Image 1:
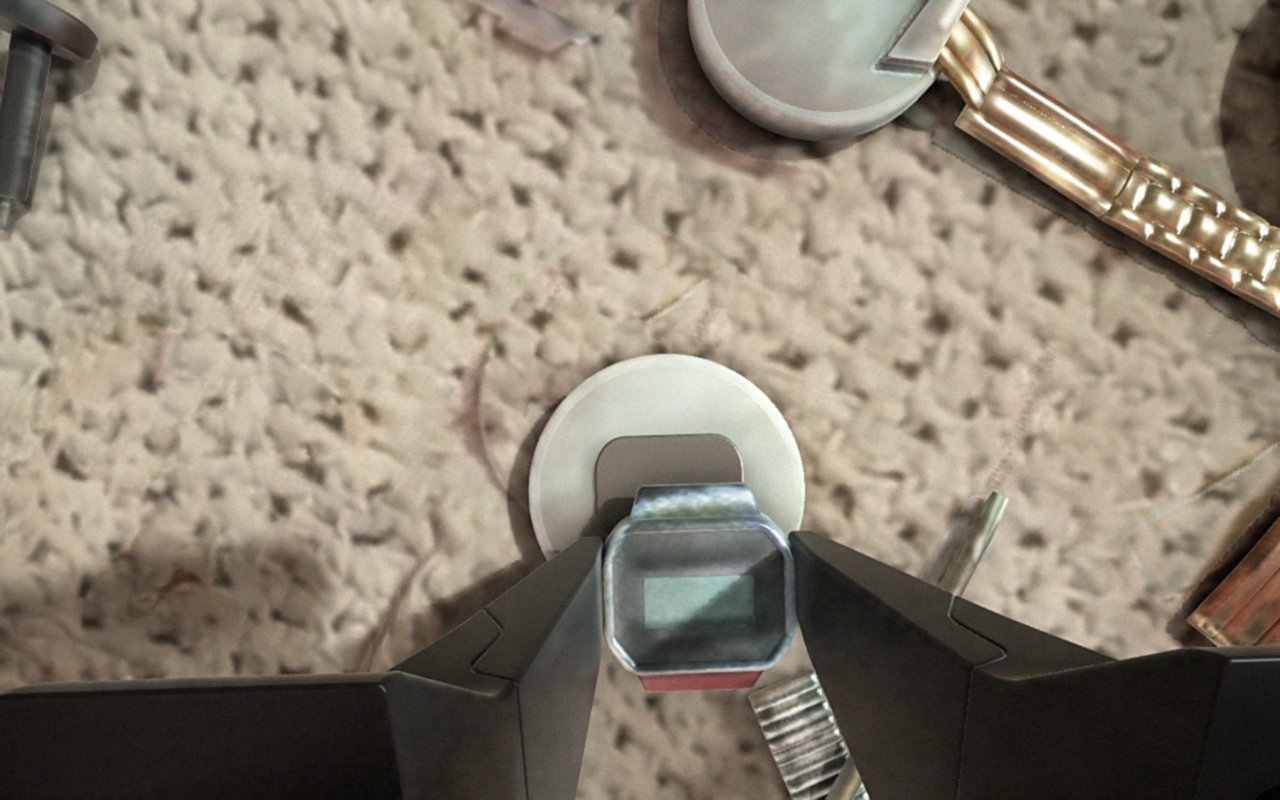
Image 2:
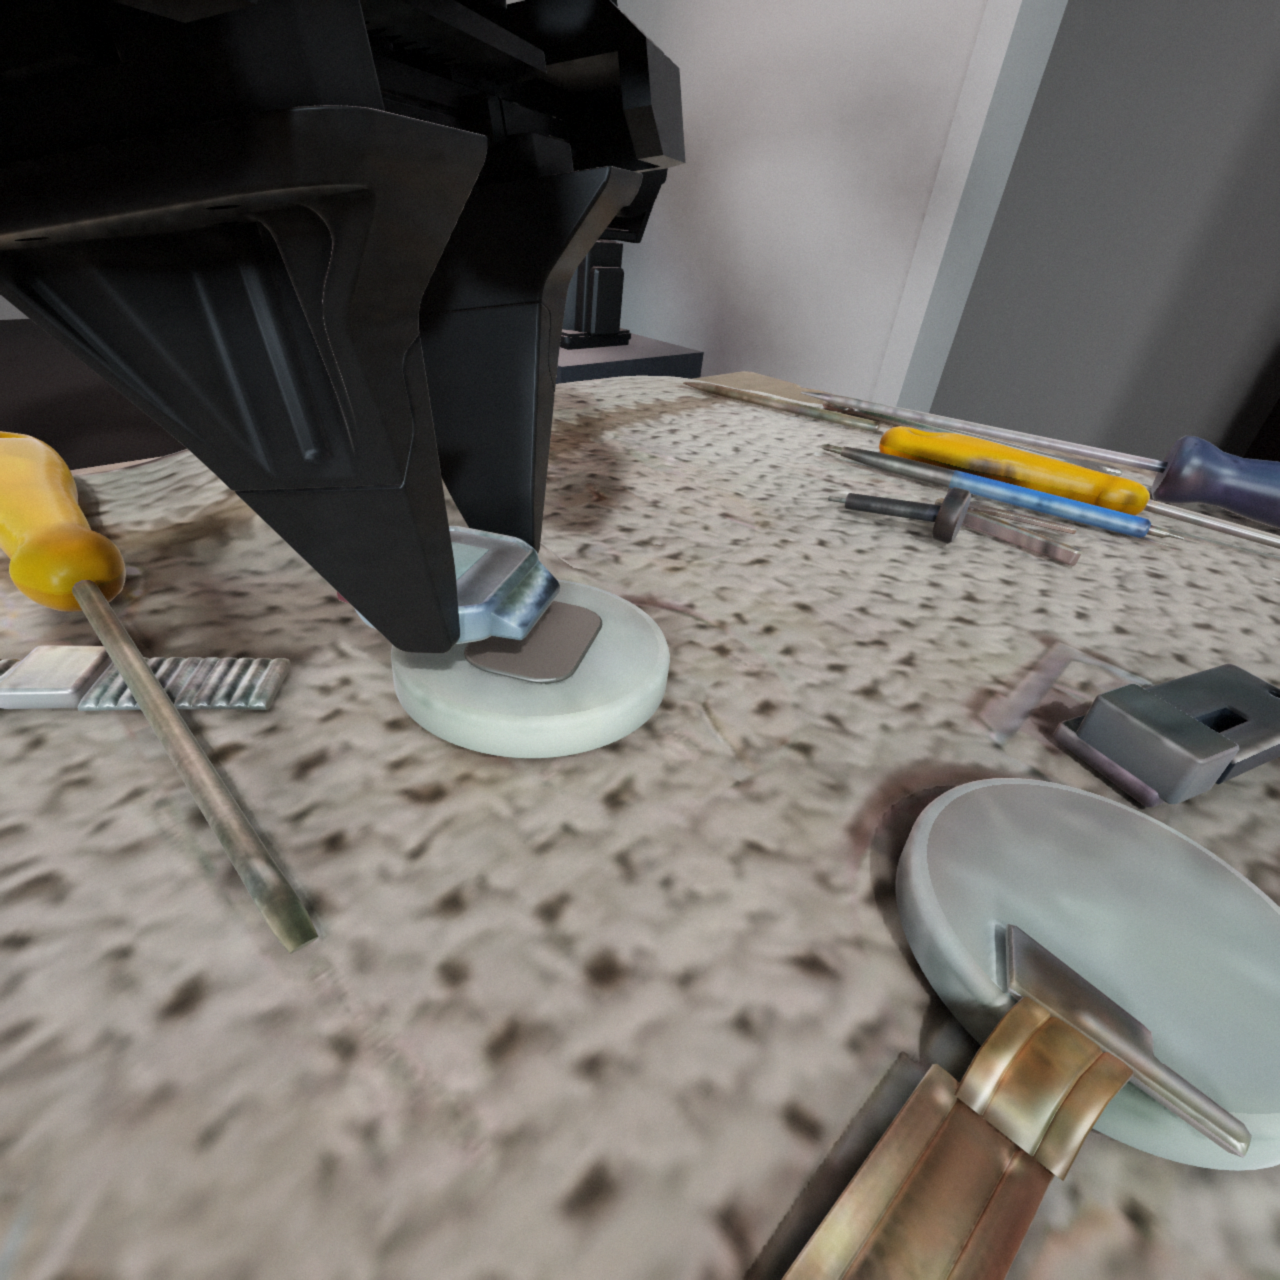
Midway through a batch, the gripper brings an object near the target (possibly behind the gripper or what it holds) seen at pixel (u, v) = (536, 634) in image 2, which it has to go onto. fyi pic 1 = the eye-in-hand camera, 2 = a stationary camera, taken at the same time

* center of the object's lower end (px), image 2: x=452, y=596
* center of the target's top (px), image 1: x=669, y=491

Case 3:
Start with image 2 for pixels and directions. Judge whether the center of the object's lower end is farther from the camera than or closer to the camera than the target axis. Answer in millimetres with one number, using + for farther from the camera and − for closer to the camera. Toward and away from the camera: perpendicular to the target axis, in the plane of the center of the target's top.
3.1

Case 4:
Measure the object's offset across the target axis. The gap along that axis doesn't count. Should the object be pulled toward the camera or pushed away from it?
pulled
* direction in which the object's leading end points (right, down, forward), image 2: [-0.09, 0.84, 0.53]
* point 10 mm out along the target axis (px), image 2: x=538, y=591
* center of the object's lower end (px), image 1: x=695, y=583
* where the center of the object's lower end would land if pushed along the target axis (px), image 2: x=454, y=626
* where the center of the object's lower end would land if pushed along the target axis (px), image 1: x=692, y=572
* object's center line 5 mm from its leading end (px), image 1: x=697, y=593
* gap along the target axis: 7.0 mm
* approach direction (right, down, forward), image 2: [-0.10, 0.84, 0.53]
